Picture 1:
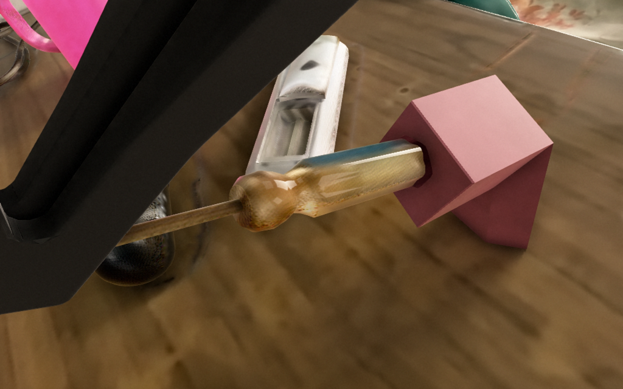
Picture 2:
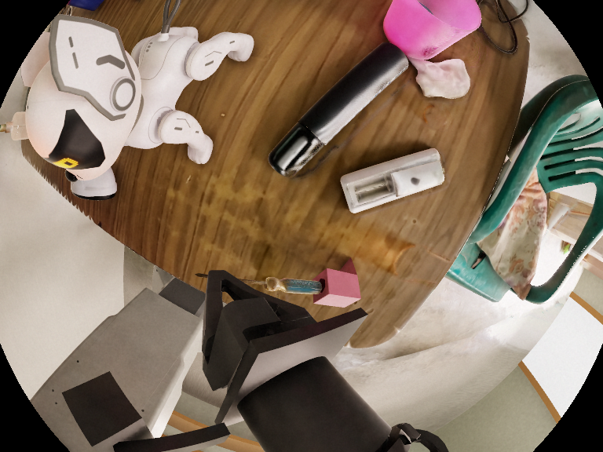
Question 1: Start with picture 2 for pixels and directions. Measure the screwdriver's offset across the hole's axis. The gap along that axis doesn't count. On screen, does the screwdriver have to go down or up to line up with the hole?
Up
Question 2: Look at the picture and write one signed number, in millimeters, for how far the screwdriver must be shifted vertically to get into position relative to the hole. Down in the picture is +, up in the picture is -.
-2.1 mm
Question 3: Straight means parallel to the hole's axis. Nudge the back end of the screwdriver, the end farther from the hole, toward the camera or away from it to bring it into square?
Away from it
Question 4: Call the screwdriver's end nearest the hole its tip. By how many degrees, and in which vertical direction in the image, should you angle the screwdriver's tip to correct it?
6° down
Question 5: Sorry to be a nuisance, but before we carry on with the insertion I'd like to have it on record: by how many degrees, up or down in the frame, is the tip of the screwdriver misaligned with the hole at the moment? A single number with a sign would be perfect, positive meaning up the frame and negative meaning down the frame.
+6°
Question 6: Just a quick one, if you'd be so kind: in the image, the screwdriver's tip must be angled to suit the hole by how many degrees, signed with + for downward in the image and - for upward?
+6°
